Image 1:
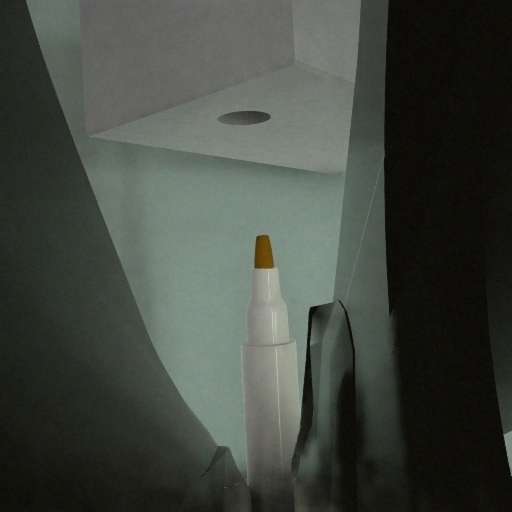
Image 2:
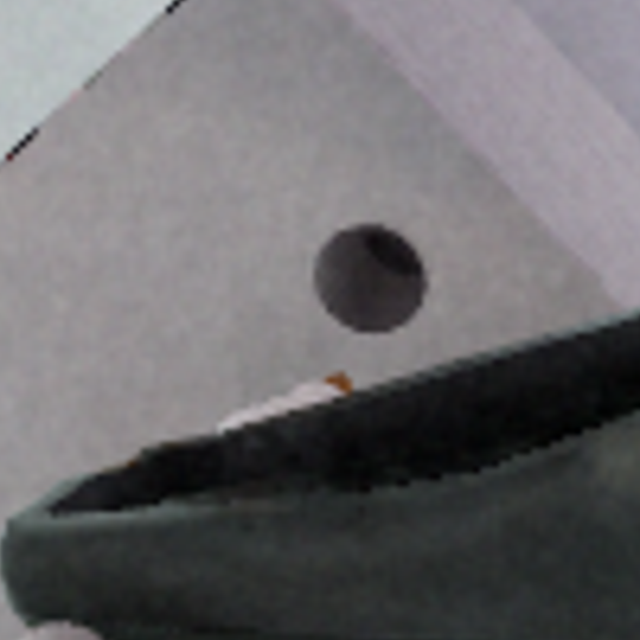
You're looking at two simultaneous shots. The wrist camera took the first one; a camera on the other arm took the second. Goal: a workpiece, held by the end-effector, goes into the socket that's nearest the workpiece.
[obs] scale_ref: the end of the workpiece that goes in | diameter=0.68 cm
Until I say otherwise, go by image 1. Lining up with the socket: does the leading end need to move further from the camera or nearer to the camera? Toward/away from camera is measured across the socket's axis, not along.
further
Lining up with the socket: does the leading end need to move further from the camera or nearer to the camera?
further
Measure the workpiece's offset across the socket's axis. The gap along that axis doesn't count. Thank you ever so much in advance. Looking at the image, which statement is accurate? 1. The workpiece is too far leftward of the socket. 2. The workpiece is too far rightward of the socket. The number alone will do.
2
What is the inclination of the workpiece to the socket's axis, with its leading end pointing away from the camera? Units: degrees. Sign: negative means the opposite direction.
-1
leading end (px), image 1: (262, 235)
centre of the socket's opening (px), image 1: (244, 118)
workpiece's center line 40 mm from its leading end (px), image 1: (275, 480)
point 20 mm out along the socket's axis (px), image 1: (250, 237)
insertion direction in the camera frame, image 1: [-0.05, -1.00, 0.01]
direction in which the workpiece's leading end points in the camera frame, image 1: [-0.05, -1.00, -0.01]
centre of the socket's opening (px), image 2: (370, 279)
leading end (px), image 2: (340, 385)
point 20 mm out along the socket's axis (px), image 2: (302, 360)
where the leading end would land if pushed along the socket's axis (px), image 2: (405, 303)
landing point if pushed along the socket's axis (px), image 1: (255, 113)
